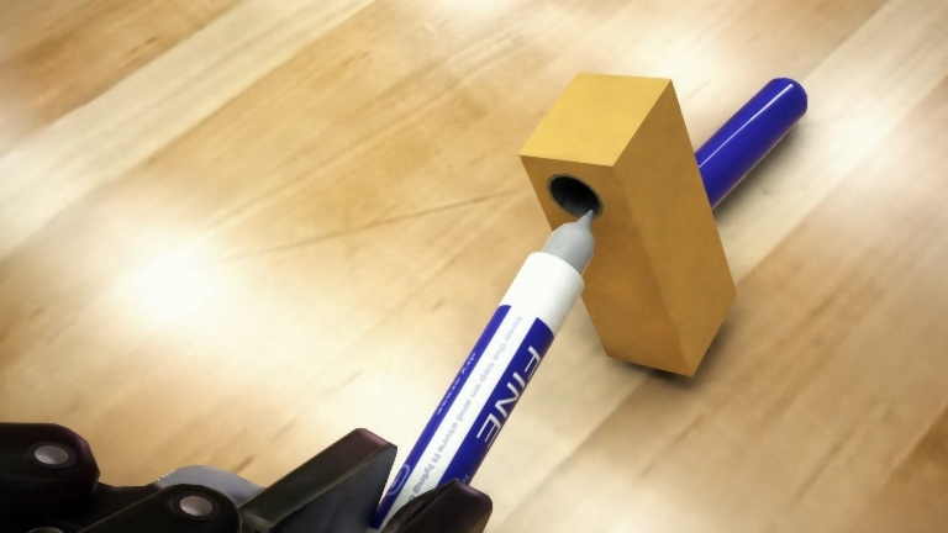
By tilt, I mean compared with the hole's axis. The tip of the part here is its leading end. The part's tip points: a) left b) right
a

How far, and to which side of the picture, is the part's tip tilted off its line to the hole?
2.7° to the left

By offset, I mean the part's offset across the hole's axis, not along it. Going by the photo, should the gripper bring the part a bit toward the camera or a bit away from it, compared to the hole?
A bit away from the camera, 1.6 mm.

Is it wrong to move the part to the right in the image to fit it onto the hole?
Yes

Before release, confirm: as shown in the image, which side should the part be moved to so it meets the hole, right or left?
Left

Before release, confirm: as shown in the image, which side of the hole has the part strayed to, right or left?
Right

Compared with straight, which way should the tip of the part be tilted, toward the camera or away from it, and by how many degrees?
Away from the camera, 4.9°

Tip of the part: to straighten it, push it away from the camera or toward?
Away

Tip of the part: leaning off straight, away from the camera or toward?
Toward
